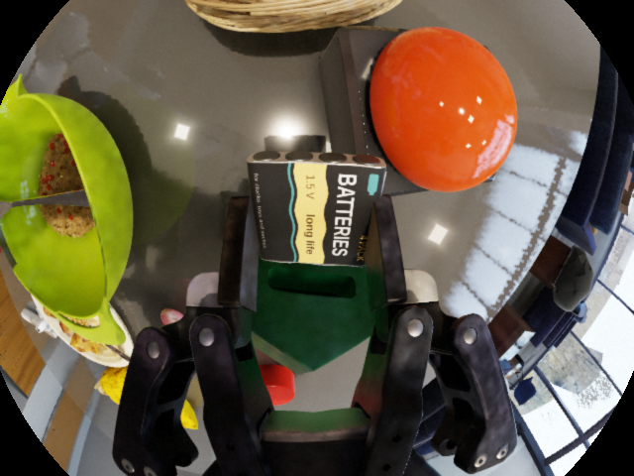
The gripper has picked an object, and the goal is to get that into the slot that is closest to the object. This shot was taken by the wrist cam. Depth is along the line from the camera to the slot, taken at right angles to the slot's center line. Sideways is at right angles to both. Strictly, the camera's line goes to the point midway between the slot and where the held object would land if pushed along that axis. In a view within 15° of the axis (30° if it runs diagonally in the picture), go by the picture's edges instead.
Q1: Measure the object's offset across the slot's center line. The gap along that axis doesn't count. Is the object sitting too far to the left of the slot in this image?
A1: Yes
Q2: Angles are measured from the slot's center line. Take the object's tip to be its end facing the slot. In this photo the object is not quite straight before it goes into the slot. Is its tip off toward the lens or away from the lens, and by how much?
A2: Toward the lens, 9°
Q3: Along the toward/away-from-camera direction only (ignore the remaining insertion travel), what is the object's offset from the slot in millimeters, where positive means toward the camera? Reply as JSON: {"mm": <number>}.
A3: {"mm": 3}
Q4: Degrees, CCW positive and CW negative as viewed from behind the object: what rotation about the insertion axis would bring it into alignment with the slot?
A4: 6°
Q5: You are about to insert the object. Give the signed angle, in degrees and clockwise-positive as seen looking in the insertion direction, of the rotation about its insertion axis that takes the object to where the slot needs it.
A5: -6°
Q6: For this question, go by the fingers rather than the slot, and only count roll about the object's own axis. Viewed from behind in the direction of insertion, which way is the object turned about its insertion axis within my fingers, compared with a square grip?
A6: Clockwise
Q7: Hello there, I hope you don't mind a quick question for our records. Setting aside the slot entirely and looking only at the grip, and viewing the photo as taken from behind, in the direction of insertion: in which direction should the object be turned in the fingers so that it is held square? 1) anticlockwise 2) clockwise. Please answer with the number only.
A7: 1
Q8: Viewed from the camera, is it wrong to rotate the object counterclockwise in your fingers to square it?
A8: No
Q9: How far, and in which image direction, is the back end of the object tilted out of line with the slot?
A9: 20° to the left
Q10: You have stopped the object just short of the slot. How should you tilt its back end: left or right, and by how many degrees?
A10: Right, 20°
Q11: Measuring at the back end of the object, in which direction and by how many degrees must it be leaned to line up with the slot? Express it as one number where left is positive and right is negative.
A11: -20°
